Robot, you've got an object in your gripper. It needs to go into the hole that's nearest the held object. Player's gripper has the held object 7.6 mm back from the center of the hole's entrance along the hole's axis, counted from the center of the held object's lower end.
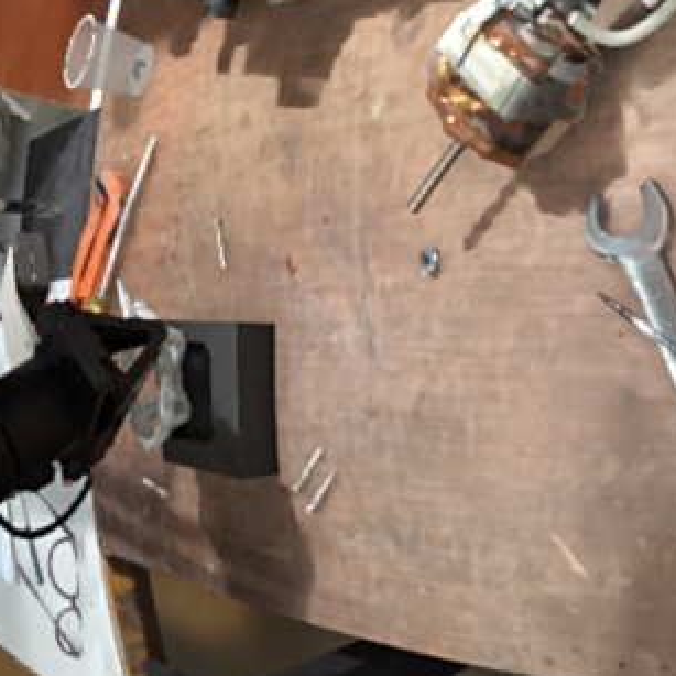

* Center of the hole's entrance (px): (187, 392)
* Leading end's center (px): (173, 374)
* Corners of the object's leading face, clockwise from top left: (156, 329), (185, 331), (192, 421), (162, 413)
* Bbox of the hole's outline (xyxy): [165, 340, 213, 447]
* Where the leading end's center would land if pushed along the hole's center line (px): (181, 373)
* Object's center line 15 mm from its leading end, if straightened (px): (156, 374)
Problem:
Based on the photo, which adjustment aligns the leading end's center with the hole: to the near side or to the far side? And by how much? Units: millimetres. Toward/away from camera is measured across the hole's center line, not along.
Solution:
Unclear from this view: probably between 11.0 mm to the near side and 4.0 mm to the far side. I'd look again from closer, or from another side.
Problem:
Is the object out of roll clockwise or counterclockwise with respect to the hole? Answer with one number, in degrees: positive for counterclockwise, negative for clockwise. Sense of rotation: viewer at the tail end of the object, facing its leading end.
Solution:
0
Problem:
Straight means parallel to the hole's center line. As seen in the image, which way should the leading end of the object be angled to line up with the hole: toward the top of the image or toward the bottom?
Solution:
bottom
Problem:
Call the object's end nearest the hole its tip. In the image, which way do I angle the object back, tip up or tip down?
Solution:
Tip down
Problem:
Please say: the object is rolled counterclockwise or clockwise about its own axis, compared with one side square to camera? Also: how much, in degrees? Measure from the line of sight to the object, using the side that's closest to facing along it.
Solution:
Clockwise, 5°
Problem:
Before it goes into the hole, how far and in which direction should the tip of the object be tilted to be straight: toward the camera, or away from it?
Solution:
8° away from the camera
